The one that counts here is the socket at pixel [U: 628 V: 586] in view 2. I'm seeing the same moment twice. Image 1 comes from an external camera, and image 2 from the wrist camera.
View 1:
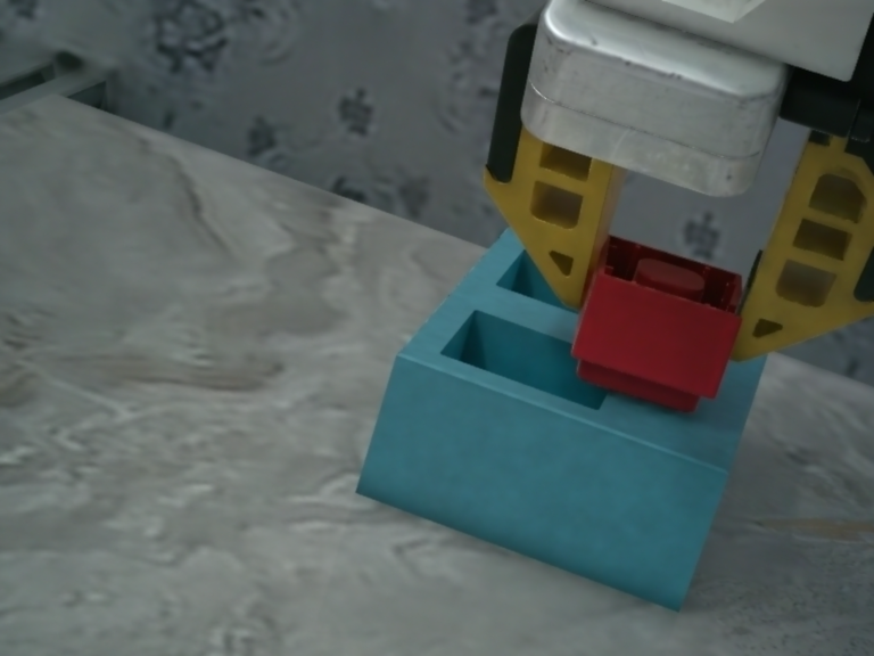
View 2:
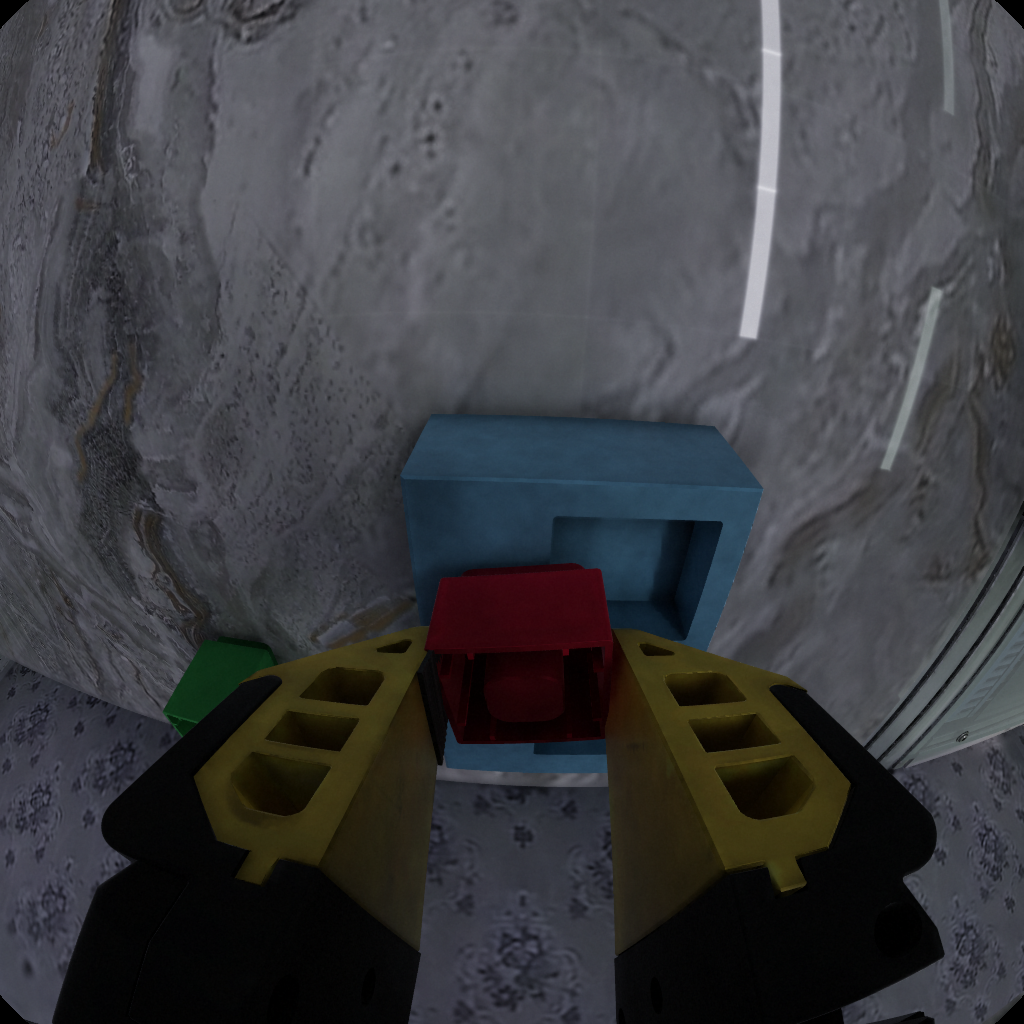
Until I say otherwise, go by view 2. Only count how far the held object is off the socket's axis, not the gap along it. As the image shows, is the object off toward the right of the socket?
No

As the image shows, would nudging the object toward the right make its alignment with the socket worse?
No

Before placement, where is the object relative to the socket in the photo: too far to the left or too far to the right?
It's too far to the left.

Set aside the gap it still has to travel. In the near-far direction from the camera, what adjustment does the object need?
Move it nearer the camera.

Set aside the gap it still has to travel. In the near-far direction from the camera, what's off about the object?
It's too far from the camera.

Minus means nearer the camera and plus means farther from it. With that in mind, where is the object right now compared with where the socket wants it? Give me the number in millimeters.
+3.0 mm

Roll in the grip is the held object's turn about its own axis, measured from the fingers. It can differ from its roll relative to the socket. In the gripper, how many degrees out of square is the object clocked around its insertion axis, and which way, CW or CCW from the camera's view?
6° CCW

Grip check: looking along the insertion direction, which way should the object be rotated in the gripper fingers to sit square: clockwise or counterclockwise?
Clockwise

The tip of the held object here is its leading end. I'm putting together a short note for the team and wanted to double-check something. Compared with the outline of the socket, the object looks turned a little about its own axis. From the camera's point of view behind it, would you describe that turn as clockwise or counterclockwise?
Counterclockwise

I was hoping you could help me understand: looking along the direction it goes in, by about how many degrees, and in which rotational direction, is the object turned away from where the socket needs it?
7° counterclockwise
